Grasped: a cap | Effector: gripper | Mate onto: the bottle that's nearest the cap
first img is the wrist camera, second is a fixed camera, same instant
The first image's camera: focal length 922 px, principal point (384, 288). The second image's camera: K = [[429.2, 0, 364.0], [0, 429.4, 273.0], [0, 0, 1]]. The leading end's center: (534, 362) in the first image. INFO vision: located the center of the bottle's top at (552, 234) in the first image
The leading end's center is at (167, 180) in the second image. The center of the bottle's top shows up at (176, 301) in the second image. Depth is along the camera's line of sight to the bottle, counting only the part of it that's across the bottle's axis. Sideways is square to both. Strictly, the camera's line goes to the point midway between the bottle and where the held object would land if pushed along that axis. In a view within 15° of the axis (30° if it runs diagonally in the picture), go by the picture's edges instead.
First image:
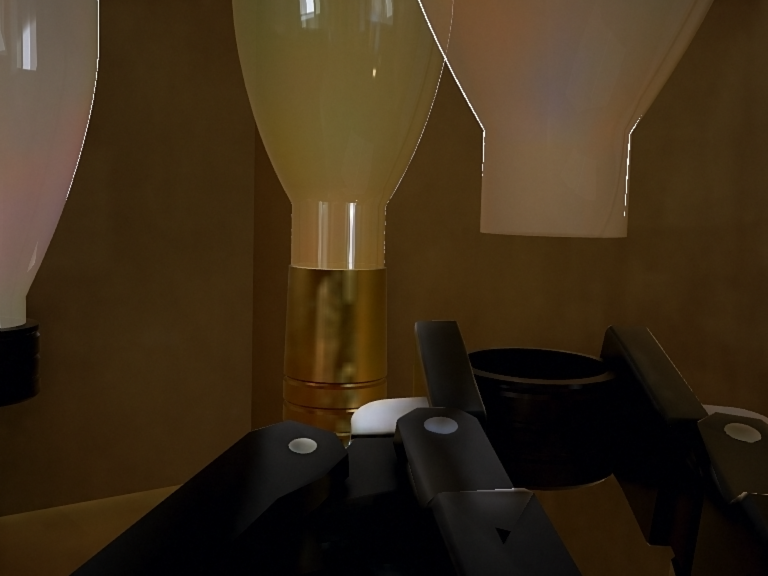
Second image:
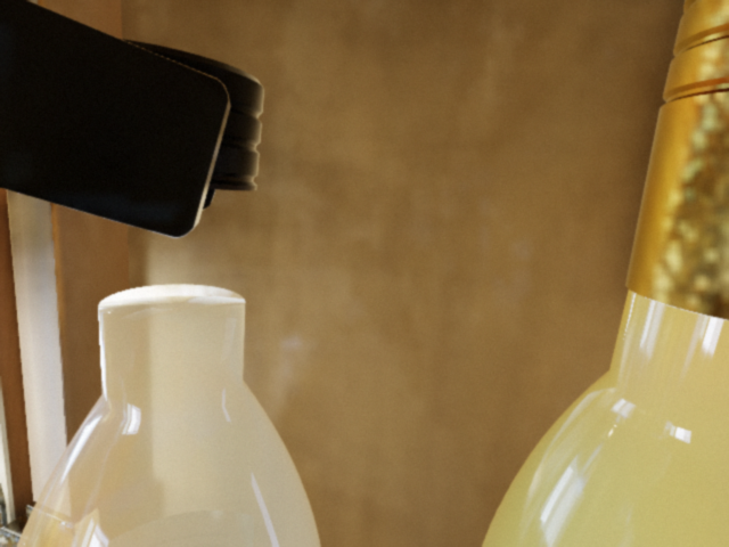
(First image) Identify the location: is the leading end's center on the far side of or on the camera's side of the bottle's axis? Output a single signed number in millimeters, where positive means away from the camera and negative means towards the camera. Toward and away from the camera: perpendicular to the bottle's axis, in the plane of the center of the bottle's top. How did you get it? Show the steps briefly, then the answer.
The first image: leading end at (534, 362), bottle at (552, 234)
The second image: leading end at (167, 180), bottle at (176, 301)
Let g be the gap along the axis, d the offset away from the first image's camera, and s the offset to the right in the first image
s ≈ -2.1 mm
In the first image it looks 22.5 mm out along the axis: 1.0 g - 0.03 d = 22.5
In the second image it looks -1.4 mm across the axis (right is positive): 1.0 d - 0.09 s = -1.4
Solving: g = 22.5 mm, d = -1.6 mm
Answer: -1.6

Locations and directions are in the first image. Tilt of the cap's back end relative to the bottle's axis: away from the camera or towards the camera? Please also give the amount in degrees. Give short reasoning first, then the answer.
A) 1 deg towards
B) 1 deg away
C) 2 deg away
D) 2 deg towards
Leading end at (534, 362)
10 mm back along its center line: (531, 418)
If it were straight, that would be at (532, 419)
The difference has a component of 0.5 px away from the camera
At about 1.3 px/mm, that's 0.5 / 1.3 = 0.4 mm
Its back end leans asin(0.4 / 10) = 2° that way, so its leading end points towards the camera
Answer: C

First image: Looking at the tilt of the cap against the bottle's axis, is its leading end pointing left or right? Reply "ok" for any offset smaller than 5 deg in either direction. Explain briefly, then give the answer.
Leading end at (534, 362)
10 mm back along its center line: (531, 418)
If it were straight, that would be at (532, 419)
The difference has a component of 0.7 px left
At about 5.76 px/mm, that's 0.7 / 5.76 = 0.1 mm
Its back end leans asin(0.1 / 10) = 1° that way, so its leading end points right
Answer: ok

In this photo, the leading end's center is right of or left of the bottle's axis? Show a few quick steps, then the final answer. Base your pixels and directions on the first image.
Leading end at (534, 362), bottle at (552, 234)
Gap along the axis ≈ 22.5 mm
Pushed straight on, it lands at (540, 234)
Its miss has a component of 12.1 px left
Scale that way ≈ 5.87 px/mm
Offset = 12.1 / 5.87 = 2.1 mm
Answer: left
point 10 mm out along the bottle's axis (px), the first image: (549, 291)
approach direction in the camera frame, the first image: [0.03, -1.00, -0.10]
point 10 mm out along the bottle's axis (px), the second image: (176, 249)
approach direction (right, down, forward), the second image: [-0.09, 0.97, 0.22]
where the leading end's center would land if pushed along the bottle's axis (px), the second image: (168, 305)
